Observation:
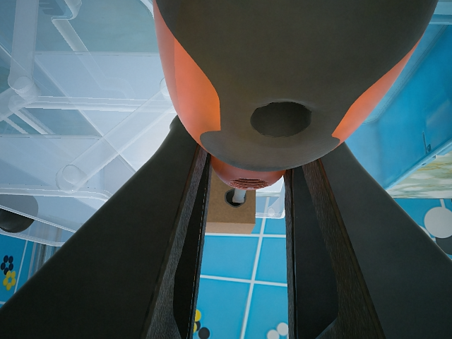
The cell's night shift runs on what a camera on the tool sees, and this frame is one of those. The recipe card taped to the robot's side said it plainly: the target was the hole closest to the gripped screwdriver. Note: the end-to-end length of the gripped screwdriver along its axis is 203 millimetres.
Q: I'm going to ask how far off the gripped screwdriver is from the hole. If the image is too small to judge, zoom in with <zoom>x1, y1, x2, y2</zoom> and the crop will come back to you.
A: <zoom>180, 140, 280, 240</zoom>
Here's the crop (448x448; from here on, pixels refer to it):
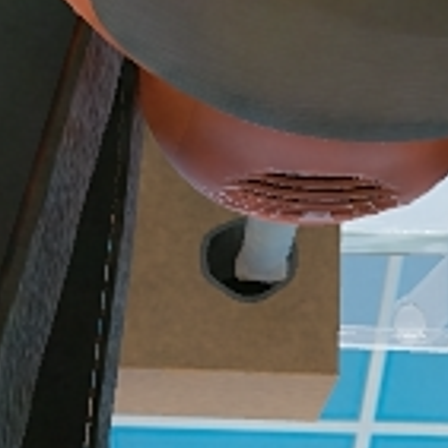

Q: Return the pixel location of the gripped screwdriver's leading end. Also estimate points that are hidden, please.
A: (259, 277)

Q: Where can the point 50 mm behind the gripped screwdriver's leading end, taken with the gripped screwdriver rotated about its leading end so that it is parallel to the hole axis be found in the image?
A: (275, 175)

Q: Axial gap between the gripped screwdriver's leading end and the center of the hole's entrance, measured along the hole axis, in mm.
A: Unclear from nearly end-on: roughly 0 to 5 mm. A look from the side would settle it.

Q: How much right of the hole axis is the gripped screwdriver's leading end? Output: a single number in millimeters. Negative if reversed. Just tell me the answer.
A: 1.2

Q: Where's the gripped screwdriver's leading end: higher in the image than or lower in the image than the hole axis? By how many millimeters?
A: Lower, 2.8 mm

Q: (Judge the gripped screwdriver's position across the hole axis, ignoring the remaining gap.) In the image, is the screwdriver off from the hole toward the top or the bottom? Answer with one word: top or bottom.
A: bottom

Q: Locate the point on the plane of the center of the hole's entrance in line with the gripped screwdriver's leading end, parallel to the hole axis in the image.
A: (258, 279)

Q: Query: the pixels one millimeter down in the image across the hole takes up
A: 7.9

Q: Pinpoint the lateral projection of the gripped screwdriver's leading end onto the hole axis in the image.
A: (248, 255)

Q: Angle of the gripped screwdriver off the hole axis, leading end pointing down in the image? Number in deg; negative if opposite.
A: -4

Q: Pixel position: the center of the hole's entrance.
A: (248, 256)
